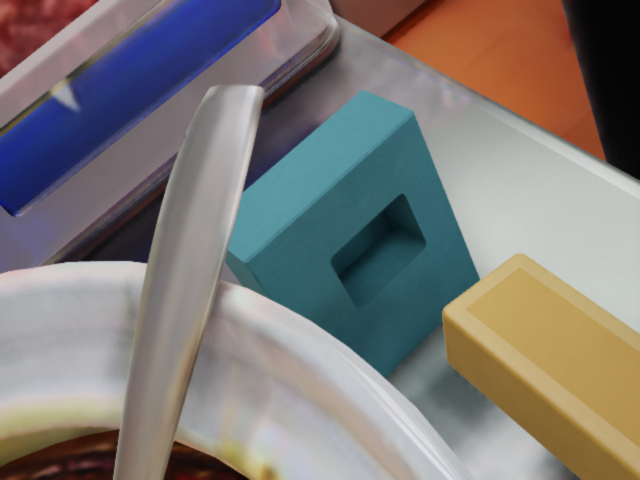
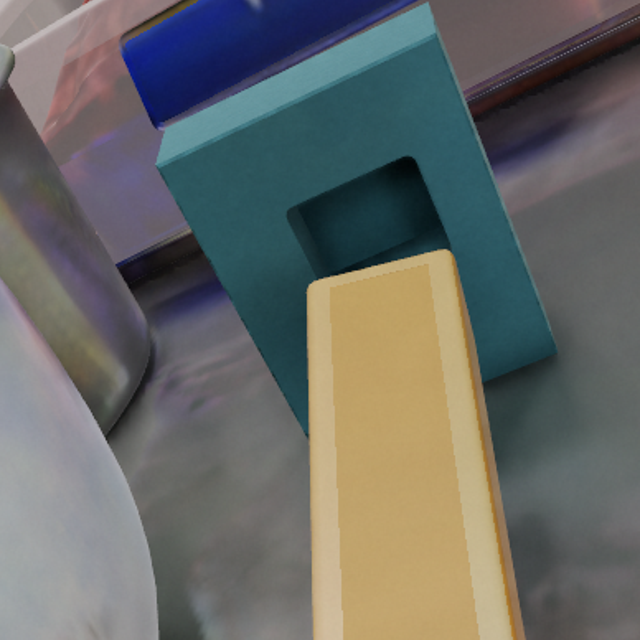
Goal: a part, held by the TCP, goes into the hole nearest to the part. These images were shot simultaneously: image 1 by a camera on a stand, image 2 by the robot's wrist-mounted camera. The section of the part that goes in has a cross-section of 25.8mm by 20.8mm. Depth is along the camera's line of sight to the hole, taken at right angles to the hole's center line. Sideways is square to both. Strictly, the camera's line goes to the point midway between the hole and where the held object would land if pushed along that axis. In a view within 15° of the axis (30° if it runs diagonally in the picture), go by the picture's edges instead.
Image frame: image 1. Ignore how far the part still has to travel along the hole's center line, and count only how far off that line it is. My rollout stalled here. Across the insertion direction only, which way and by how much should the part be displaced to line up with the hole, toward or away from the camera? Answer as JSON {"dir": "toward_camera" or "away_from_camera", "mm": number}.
{"dir": "toward_camera", "mm": 1.7}
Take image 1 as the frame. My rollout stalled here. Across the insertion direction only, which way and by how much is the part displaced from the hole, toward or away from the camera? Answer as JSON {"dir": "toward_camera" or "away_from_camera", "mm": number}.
{"dir": "away_from_camera", "mm": 1.7}
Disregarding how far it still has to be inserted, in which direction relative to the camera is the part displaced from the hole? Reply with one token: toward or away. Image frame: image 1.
away
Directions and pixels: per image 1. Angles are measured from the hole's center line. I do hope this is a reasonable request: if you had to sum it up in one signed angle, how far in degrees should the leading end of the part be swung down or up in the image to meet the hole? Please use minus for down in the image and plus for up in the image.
-6°
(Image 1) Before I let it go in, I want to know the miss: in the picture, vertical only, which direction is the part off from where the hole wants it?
Up
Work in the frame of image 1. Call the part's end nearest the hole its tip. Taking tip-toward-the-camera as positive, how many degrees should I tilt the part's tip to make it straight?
-7 degrees
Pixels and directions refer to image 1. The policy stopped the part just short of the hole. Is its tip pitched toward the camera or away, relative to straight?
Its tip is pitched toward the camera.
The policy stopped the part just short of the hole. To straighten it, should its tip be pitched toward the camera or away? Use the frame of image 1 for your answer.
Its tip should be pitched away from the camera.
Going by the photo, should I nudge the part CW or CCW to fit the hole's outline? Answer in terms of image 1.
Nudge it 9° CCW.
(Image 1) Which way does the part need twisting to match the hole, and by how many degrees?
Counterclockwise, 9°
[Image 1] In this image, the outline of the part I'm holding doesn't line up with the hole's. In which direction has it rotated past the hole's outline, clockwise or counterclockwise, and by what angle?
Clockwise, 9°.
